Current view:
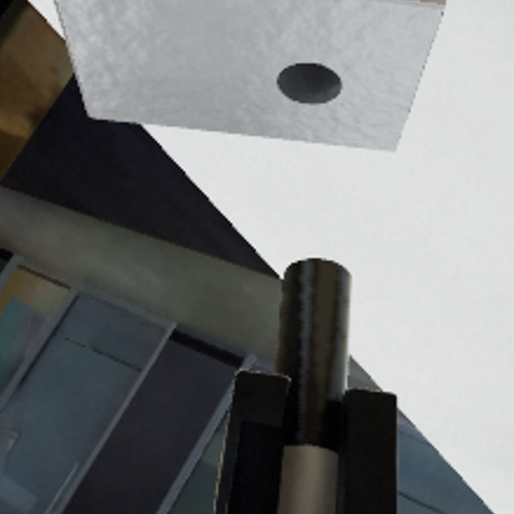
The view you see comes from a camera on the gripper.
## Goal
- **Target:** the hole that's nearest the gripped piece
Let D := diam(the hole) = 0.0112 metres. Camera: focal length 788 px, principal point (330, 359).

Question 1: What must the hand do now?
Swing the gripped piece's tail end 8 degrees away from the camera, pivoting on its leading end. Shift the gripped piece 0.004 m left and 0.004 m away from the camera. Then push it straight in.
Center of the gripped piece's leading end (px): (317, 276)
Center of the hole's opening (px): (309, 84)
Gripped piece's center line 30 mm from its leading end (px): (304, 462)
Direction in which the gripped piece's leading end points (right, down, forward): [0.05, -0.89, 0.45]
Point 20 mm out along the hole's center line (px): (301, 186)
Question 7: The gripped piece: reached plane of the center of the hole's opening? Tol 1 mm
No
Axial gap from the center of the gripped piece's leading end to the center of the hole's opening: 0.037 m
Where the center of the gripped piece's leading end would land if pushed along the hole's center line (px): (331, 72)
